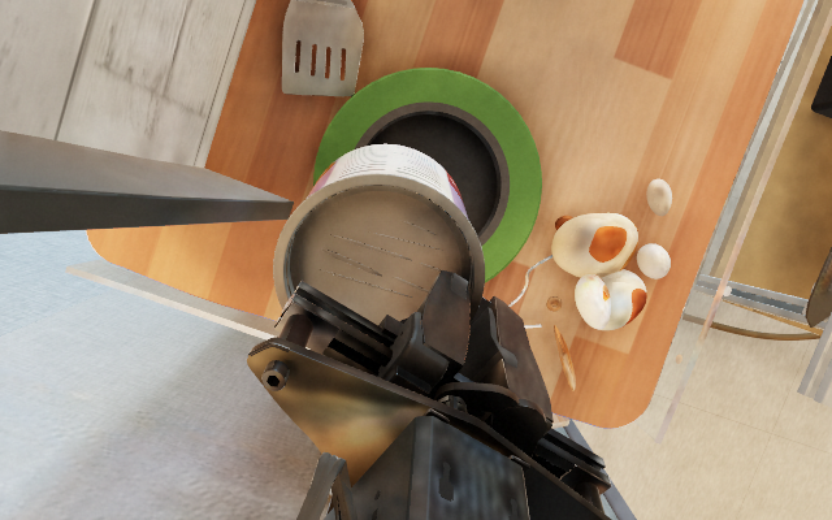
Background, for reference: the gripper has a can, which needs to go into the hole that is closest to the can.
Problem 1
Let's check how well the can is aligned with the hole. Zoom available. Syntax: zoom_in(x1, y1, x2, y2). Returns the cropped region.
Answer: zoom_in(90, 0, 540, 450)
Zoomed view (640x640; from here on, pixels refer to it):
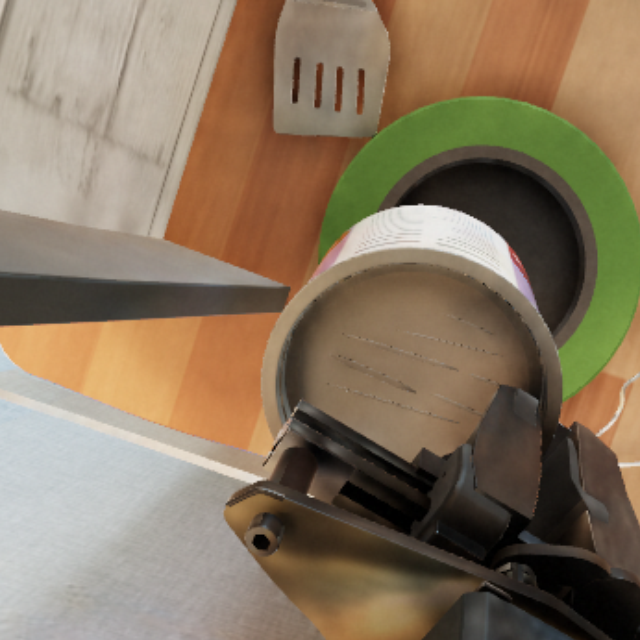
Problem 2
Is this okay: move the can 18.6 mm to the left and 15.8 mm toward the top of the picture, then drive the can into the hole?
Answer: No. That move goes the wrong way. Tilt the can's rear end 15.7° toward the top of the picture, pivoting on its leading end. Shift the can 18.6 mm to the right and 15.8 mm toward the top of the picture. Then slide it straight in.
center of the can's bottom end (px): (422, 318)
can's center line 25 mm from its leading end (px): (418, 349)
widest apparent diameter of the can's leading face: 226 px
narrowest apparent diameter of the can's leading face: 214 px
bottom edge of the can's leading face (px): (423, 420)
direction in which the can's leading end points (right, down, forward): [-0.01, -0.37, 0.93]
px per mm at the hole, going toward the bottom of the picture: 3.2
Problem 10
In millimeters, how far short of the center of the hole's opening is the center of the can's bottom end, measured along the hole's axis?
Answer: Hard to tell from nearly end-on: about 17 to 44 mm. A look from the side would help.
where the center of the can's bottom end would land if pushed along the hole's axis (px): (423, 314)
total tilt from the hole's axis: 15.8°
